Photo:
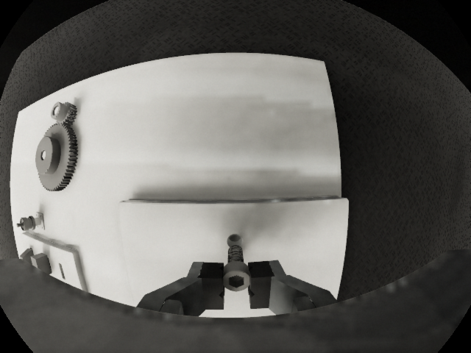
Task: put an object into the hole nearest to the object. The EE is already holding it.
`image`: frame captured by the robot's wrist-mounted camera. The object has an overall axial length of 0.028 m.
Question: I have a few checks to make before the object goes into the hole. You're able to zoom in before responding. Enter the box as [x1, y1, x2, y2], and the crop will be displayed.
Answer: [170, 210, 270, 310]
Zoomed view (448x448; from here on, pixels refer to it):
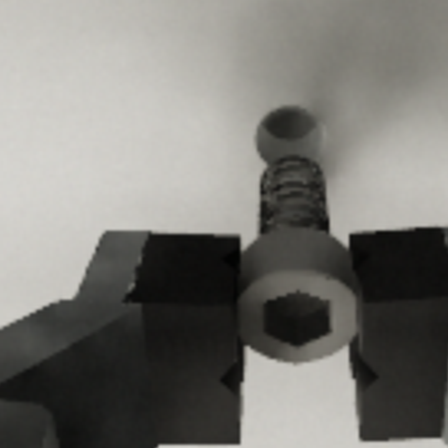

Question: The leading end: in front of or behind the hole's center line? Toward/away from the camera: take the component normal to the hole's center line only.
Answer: behind

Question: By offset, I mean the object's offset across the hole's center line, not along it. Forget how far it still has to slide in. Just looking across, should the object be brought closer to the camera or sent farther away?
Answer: closer

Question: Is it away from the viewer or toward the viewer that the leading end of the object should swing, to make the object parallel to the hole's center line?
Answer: away

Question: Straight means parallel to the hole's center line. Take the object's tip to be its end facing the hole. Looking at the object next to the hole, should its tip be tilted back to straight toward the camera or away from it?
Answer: Its tip should be tilted back away from the camera.
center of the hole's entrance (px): (290, 139)
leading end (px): (292, 181)
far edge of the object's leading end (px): (293, 208)
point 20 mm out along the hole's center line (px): (292, 195)
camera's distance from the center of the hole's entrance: 10.9 cm
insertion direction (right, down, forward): [-0.01, 0.04, 1.00]
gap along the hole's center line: 2 mm
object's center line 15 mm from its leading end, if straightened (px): (294, 227)
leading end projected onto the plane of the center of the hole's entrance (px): (292, 175)
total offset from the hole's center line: 5 mm
